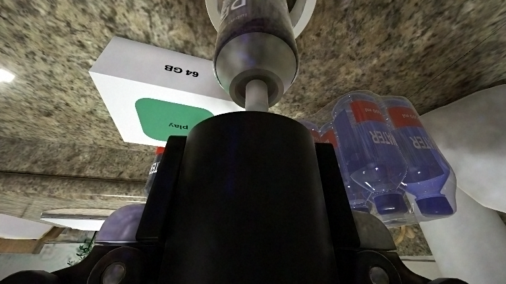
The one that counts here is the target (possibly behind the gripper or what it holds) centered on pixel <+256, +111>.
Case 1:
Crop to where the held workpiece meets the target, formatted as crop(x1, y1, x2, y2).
crop(150, 74, 360, 284)
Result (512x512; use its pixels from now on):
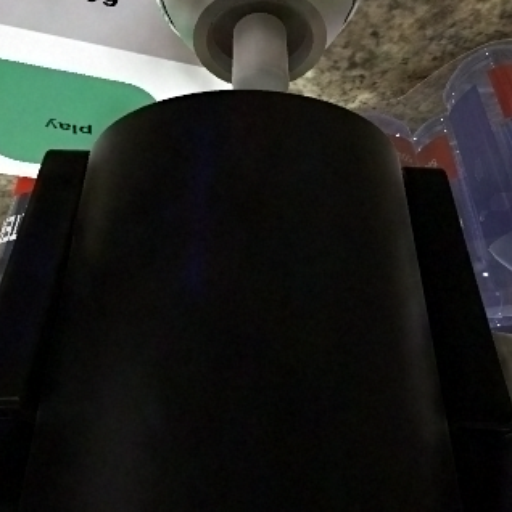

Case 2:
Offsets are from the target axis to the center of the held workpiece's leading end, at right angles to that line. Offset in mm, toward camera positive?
3.9 mm

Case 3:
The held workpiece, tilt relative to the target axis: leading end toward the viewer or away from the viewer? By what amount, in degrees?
3 degrees toward

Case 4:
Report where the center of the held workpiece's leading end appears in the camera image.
(244, 182)

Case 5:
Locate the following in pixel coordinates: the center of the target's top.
(260, 90)

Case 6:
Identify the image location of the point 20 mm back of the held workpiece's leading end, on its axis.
(243, 300)

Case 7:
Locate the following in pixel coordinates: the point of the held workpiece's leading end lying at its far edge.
(247, 235)

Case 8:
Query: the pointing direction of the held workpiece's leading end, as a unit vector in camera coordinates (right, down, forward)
[0.00, -0.87, 0.49]

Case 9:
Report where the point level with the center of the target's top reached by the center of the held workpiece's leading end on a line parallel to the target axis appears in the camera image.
(244, 77)
